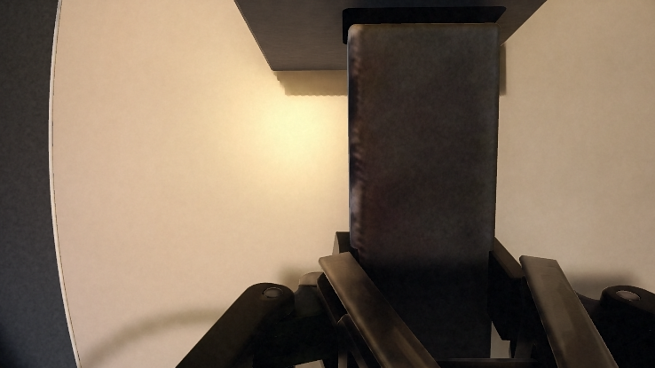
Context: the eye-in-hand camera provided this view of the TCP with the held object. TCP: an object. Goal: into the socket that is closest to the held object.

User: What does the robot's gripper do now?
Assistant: Tilt the object's rear end 8° toward the viewer, pivoting on its leading end. Shift the object 2 mm away from the viewer. Then slide it straight in.
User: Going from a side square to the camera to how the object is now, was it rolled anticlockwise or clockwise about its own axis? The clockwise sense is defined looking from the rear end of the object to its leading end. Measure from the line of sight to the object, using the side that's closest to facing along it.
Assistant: Clockwise
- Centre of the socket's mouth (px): x=417, y=27
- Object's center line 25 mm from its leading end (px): x=417, y=103
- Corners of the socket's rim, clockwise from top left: x=342, y=8, x=510, y=5, x=477, y=43, x=342, y=45
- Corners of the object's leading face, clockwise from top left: x=348, y=22, x=503, y=19, x=475, y=40, x=347, y=42
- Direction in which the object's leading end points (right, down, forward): [-0.01, -0.99, -0.12]
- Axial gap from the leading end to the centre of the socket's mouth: 3 mm
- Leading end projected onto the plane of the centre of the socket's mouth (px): x=417, y=25
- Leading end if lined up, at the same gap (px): x=417, y=34
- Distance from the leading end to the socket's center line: 2 mm
